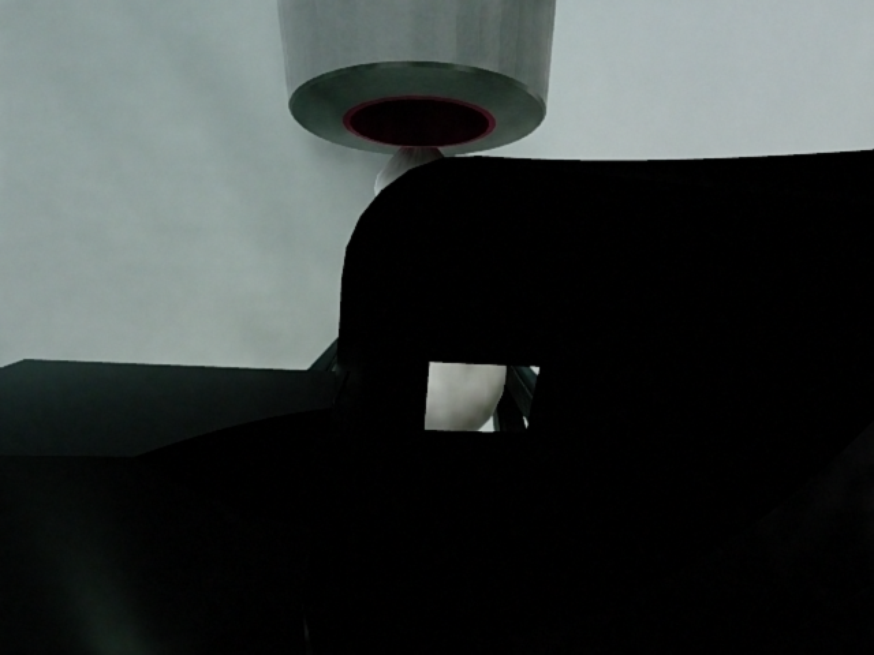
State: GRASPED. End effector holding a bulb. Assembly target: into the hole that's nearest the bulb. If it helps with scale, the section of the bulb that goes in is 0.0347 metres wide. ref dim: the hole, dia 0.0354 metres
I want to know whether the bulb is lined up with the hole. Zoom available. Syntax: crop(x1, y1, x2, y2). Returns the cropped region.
crop(290, 20, 540, 270)
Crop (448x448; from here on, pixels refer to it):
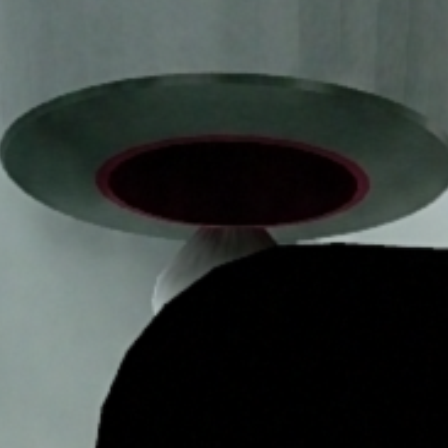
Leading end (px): (232, 227)
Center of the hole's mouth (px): (234, 192)
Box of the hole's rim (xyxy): [108, 141, 357, 225]
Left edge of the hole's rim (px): (110, 190)
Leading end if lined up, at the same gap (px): (234, 220)
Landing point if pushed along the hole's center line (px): (231, 200)
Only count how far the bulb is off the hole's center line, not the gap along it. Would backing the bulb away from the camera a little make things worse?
Yes
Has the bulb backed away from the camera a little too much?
Yes
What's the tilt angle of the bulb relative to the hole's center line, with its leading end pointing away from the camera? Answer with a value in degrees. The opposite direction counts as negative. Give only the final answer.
-14.1
